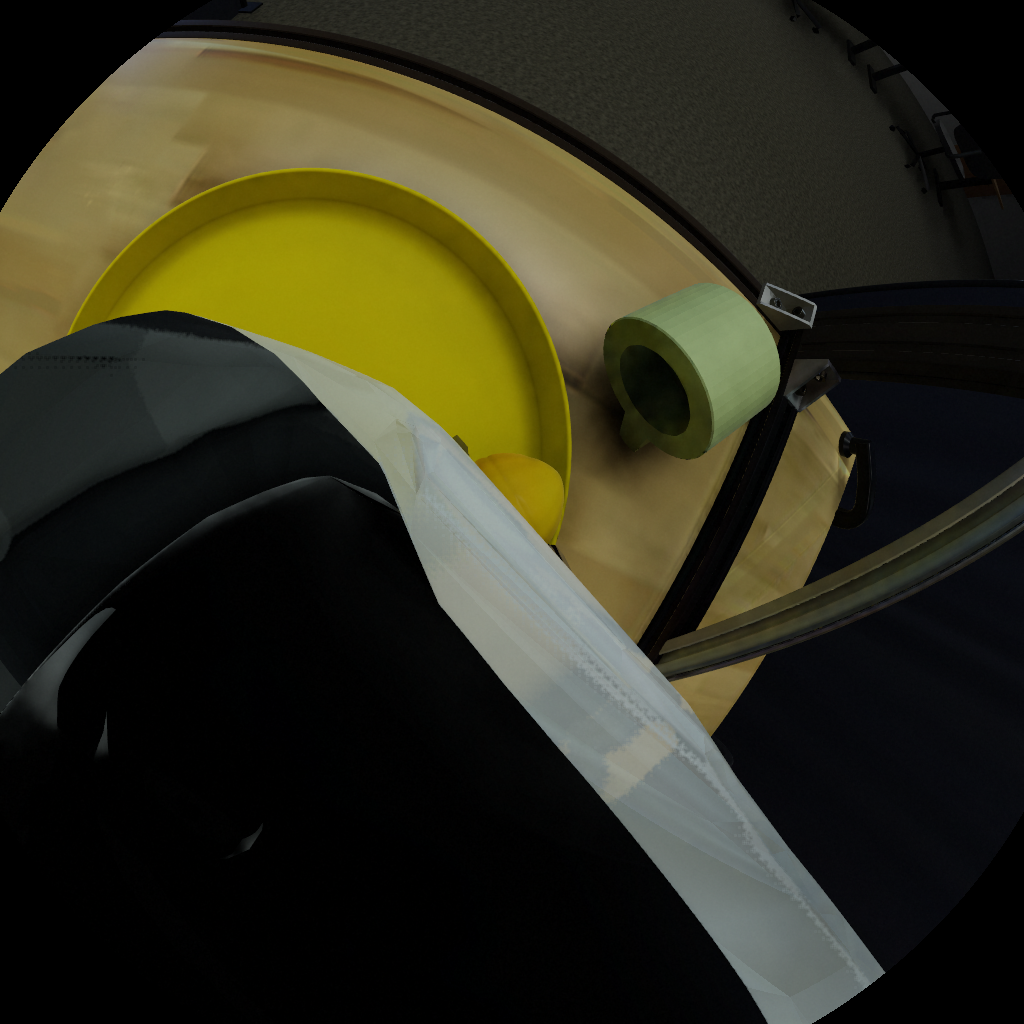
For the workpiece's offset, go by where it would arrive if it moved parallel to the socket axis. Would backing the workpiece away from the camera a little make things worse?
No

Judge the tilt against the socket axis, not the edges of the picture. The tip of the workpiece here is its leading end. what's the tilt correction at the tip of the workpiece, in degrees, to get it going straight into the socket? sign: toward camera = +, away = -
-4°

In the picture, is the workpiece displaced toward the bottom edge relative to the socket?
Yes
